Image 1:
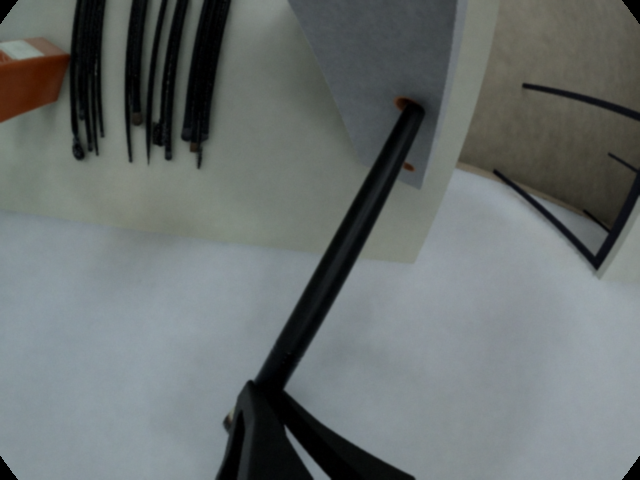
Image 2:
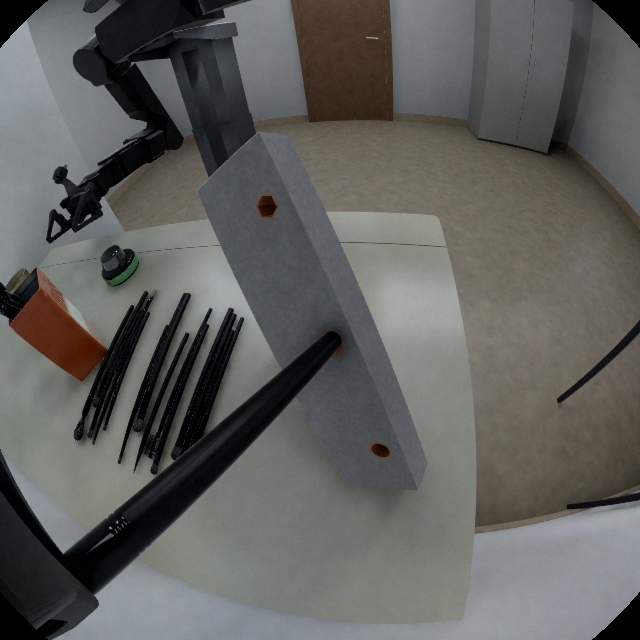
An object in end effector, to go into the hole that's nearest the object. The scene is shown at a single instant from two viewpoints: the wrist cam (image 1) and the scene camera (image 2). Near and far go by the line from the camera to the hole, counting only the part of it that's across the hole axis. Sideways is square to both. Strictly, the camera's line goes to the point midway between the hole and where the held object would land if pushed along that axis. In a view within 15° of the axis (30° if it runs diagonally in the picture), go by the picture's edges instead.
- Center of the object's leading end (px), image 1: (416, 108)
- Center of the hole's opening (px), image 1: (408, 106)
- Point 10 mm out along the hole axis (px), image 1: (400, 124)
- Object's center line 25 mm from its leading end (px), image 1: (393, 155)
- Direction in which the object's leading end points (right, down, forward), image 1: [0.47, -0.88, -0.05]
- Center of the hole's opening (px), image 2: (330, 344)
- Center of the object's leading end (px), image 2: (334, 338)
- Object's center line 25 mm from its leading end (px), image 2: (306, 366)
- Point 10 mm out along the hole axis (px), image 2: (320, 354)
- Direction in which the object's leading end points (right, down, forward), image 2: [0.49, -0.41, 0.77]
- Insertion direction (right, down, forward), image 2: [0.49, -0.40, 0.78]
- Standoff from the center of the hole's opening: 1.0 mm
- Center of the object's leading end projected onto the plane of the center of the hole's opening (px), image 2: (335, 337)
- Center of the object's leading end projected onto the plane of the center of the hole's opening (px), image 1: (417, 106)

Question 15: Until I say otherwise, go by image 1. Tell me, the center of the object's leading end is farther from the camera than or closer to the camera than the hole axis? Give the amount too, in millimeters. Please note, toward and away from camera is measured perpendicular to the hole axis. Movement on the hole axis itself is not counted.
3.5 mm closer

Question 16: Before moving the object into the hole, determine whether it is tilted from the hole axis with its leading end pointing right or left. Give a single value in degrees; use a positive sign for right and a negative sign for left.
0.7

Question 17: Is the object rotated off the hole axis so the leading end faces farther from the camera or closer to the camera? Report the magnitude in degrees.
0.3° closer

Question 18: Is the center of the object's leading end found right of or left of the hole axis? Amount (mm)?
3.3 mm right

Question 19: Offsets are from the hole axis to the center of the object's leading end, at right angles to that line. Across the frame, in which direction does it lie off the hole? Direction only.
right

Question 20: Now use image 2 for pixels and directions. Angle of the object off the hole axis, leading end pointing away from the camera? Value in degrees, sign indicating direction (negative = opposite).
-0.7
